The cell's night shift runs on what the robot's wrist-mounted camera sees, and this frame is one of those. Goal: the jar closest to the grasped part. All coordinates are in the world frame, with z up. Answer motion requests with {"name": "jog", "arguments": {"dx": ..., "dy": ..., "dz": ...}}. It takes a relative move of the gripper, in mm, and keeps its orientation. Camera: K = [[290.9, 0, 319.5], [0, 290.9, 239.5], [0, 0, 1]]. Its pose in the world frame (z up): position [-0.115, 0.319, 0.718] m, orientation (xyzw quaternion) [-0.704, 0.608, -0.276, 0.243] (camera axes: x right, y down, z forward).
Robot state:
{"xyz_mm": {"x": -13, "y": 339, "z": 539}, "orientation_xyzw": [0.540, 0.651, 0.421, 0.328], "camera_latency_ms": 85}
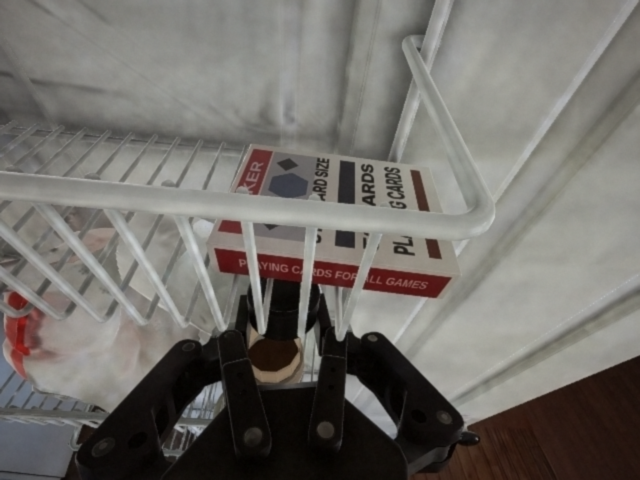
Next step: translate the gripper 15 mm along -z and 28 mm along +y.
{"name": "jog", "arguments": {"dx": 0, "dy": 28, "dz": -15}}
